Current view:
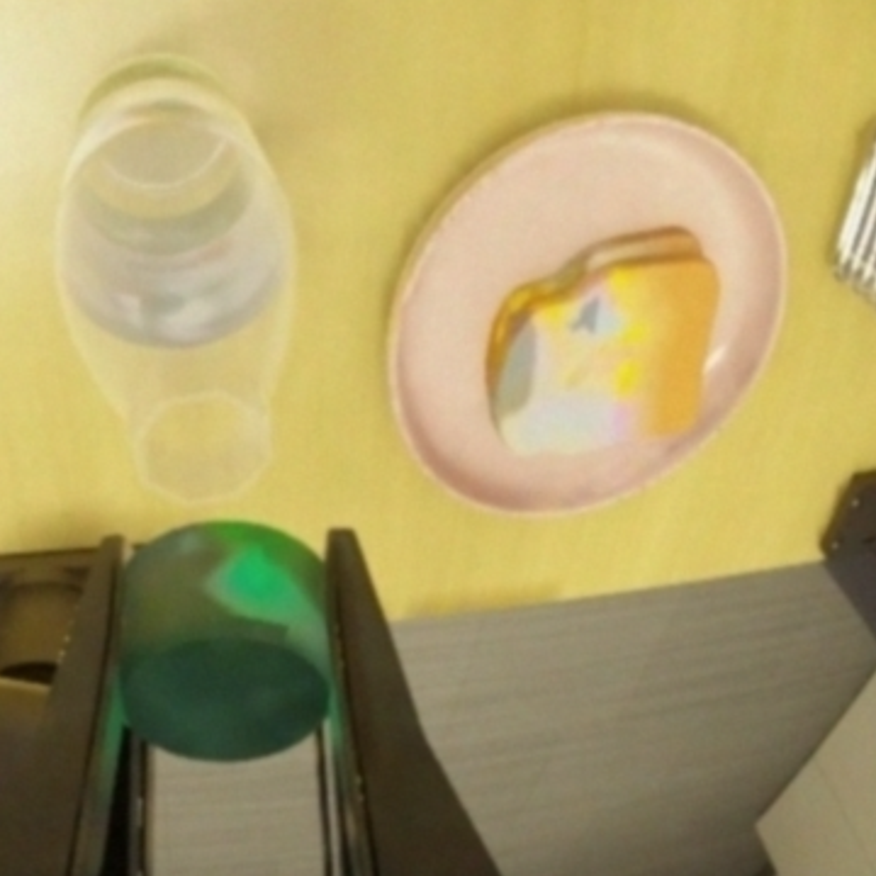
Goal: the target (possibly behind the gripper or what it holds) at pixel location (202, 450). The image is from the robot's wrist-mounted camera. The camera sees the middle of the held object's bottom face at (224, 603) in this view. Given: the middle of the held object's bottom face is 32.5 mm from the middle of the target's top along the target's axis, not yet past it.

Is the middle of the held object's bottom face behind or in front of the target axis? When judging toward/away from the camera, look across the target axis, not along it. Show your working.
Leading end at (224, 603), target at (202, 450)
Gap along the axis ≈ 32.5 mm
Pushed straight on, it lands at (205, 467)
Its miss has a component of 16.5 px away from the viewer
Scale that way ≈ 4.64 px/mm
Offset = 16.5 / 4.64 = 3.6 mm
=> behind

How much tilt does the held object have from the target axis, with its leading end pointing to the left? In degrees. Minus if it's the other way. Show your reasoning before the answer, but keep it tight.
Leading end at (224, 603)
10 mm back along its center line: (225, 656)
If it were straight, that would be at (231, 656)
The difference has a component of 6.4 px to the left
At about 7.35 px/mm, that's 6.4 / 7.35 = 0.9 mm
Its tail end leans asin(0.9 / 10) = 5° that way, so its leading end points to the right
=> -5

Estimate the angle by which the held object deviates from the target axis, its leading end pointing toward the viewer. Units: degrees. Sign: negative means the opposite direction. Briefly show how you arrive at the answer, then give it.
If it were straight, the held object would be seen about 47° from end-on
It's seen about 46° from end-on
Its tail end leans 47 - 46 = 1° toward the viewer, so its leading end points away from the viewer
=> -1
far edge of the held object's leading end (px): (233, 673)
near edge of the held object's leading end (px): (213, 519)
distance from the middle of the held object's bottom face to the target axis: 3.6 mm
